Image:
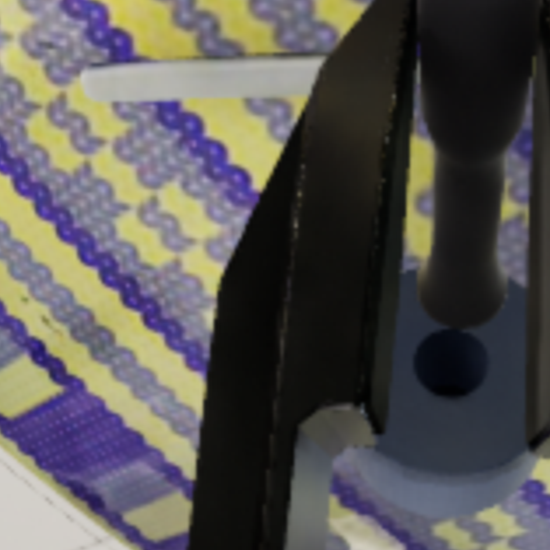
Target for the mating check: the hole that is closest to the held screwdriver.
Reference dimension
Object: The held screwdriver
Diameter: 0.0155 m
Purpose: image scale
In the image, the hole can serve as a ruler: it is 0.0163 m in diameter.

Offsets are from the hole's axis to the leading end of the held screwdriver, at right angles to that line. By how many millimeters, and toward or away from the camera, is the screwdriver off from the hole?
4.4 mm toward the camera.
